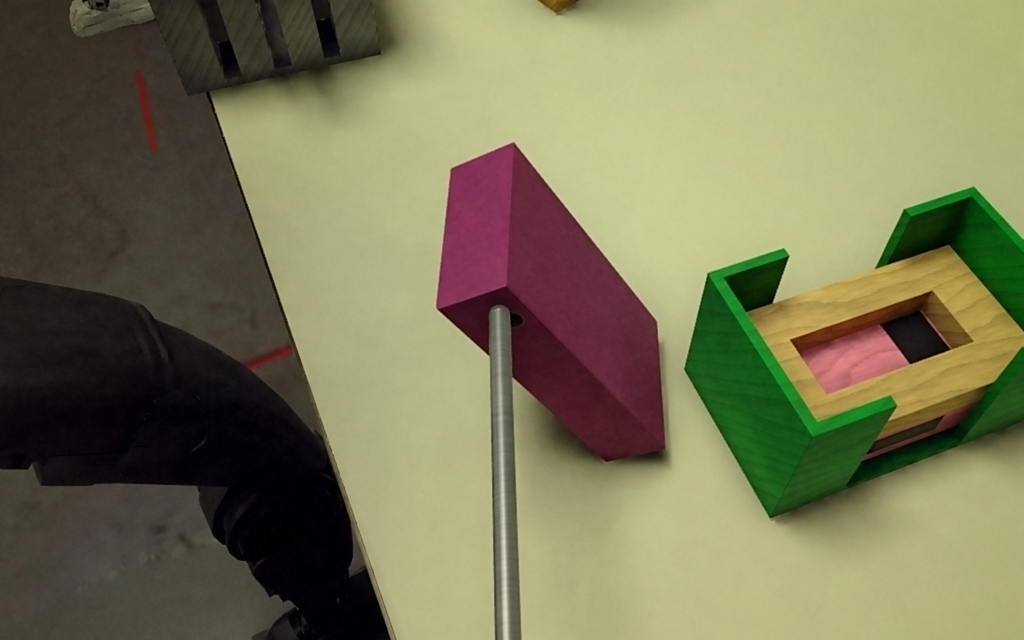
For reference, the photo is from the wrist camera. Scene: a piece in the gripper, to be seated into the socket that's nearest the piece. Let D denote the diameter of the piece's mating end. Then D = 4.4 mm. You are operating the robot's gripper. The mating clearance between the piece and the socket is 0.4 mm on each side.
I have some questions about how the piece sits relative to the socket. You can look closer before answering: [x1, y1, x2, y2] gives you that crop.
[370, 220, 600, 450]
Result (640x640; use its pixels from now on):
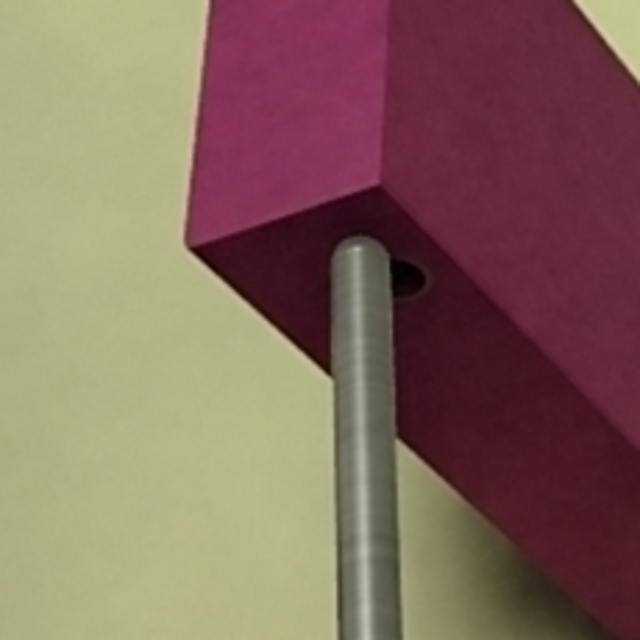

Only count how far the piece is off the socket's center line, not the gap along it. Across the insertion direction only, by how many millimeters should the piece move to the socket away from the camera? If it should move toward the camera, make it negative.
+7 mm

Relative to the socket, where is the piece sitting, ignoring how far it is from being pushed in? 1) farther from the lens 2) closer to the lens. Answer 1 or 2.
2

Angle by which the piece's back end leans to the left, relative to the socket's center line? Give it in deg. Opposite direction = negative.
-4

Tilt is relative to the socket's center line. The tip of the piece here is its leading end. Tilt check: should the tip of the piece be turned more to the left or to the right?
right

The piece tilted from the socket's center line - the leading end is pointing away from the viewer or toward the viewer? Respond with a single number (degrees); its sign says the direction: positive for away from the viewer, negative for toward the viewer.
2

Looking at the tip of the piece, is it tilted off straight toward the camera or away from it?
Away
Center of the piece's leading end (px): [359, 242]
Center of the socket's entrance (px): [393, 279]
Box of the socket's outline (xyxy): [360, 260, 425, 297]
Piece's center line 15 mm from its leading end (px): [364, 407]
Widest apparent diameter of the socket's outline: 66 px
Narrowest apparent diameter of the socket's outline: 38 px
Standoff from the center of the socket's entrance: 2 mm
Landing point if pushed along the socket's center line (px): [360, 225]
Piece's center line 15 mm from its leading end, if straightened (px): [349, 412]
